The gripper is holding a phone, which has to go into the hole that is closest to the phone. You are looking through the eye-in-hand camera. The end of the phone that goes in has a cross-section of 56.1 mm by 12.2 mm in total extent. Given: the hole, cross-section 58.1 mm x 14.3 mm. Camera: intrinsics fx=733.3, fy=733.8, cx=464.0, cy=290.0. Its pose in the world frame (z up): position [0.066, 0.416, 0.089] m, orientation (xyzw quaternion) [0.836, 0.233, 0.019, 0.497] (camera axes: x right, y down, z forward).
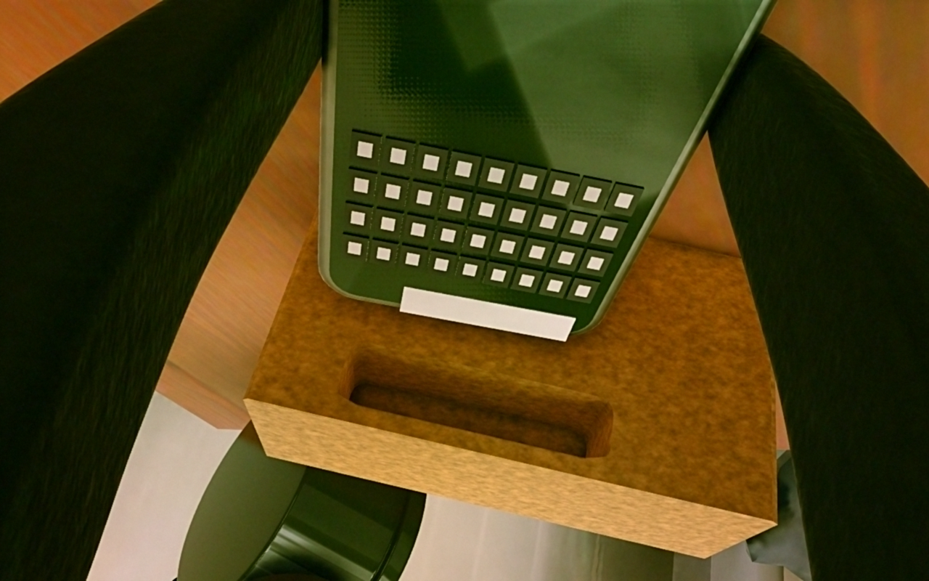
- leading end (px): (460, 303)
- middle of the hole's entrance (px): (477, 399)
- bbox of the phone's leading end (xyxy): [340, 268, 576, 342]
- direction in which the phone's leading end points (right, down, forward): [-0.16, 0.67, 0.72]
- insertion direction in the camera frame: [-0.10, 0.49, 0.86]
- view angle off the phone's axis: 43°
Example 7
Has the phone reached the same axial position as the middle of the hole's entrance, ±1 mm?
no
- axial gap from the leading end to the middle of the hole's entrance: 16.0 mm
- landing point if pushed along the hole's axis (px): (453, 338)
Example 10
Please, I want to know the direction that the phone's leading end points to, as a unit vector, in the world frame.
[0.30, -0.93, 0.23]
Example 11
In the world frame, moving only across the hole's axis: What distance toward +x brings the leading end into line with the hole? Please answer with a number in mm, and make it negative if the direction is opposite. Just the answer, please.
+7.5
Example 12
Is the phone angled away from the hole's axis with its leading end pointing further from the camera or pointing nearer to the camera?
nearer
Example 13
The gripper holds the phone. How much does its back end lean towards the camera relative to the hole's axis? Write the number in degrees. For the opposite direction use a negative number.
-14
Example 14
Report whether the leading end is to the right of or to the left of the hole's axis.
left
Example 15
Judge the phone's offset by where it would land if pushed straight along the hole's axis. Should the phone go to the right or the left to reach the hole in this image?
The right
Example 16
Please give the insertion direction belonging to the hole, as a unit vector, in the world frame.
[0.32, -0.95, 0.00]
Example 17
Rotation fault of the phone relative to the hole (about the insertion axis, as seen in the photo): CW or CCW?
CCW
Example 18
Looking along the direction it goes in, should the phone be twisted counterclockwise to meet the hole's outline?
No.
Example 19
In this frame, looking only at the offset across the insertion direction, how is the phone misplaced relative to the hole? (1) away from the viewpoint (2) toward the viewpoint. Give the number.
1
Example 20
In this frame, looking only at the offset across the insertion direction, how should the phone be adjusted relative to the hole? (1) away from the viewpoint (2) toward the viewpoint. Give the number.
2
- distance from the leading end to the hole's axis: 14.9 mm
